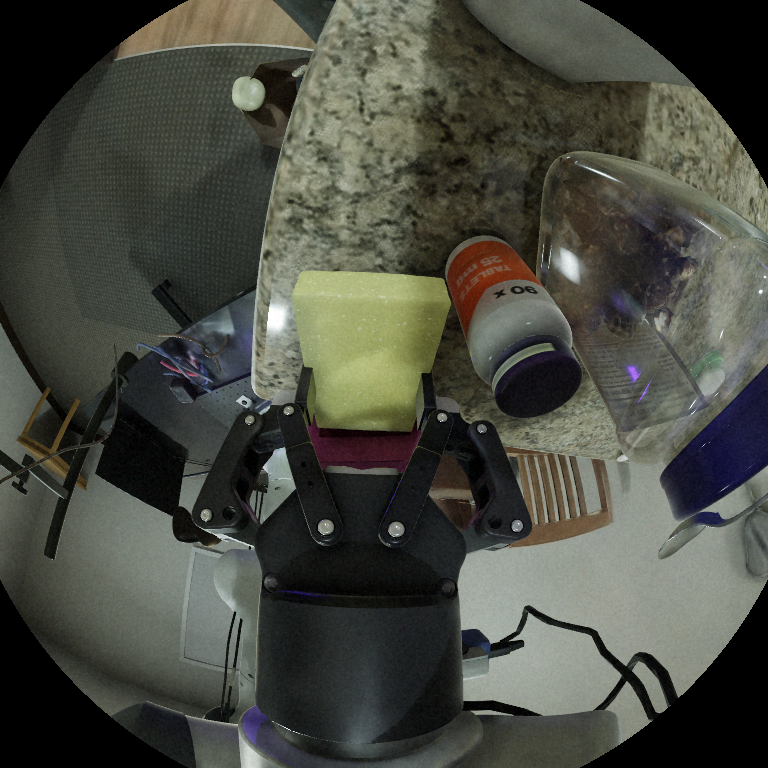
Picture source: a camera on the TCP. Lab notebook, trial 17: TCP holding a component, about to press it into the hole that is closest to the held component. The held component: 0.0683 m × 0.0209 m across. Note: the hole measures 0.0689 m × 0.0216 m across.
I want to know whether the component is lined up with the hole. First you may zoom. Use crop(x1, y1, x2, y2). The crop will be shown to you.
crop(250, 210, 500, 460)
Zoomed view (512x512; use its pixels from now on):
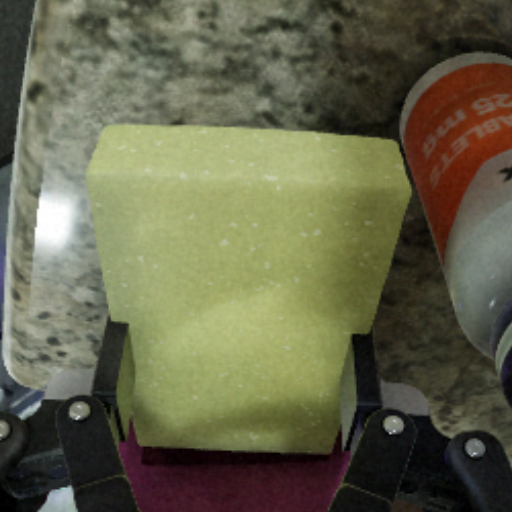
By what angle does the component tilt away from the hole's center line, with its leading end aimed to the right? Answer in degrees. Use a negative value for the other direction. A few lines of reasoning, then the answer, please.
Leading end at [235, 427]
50 mm back along its center line: [239, 339]
If it were straight, that would be at [217, 331]
The difference has a component of 20.1 px to the right
At about 3.45 px/mm, that's 20.1 / 3.45 = 5.8 mm
Its back end leans asin(5.8 / 50) = 7° that way, so its leading end points to the left
Answer: -7
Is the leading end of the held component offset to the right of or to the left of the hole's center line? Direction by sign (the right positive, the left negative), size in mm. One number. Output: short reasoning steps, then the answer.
Leading end at [235, 427], hole at [236, 438]
Gap along the axis ≈ 4.7 mm
Pushed straight in, it lands at [236, 434]
Its miss has a component of 0.8 px to the right
Scale that way ≈ 2.77 px/mm
Offset = 0.8 / 2.77 = 0.3 mm
Answer: +0.3
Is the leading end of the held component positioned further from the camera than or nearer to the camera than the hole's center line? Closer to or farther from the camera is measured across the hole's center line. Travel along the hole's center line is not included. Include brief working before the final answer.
Leading end at [235, 427], hole at [236, 438]
Gap along the axis ≈ 4.7 mm
Pushed straight in, it lands at [236, 434]
Its miss has a component of 4.0 px further from the camera
Scale that way ≈ 2.31 px/mm
Offset = 4.0 / 2.31 = 1.7 mm
Answer: Further
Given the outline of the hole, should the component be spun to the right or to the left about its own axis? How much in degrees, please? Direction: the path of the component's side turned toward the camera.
0°
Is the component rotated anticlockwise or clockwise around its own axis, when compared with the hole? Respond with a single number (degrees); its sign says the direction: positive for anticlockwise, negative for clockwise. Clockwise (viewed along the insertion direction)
0
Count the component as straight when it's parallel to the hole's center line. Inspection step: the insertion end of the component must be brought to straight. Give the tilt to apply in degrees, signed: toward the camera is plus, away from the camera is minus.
5°
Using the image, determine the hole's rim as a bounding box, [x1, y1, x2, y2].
[140, 410, 334, 466]
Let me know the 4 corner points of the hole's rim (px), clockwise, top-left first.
[147, 417], [330, 410], [334, 461], [140, 466]
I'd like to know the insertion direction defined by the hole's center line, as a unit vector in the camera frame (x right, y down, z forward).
[0.05, 0.65, 0.76]
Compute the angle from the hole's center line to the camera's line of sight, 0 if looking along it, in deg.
33°
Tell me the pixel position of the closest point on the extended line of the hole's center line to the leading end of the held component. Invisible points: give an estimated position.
[235, 431]
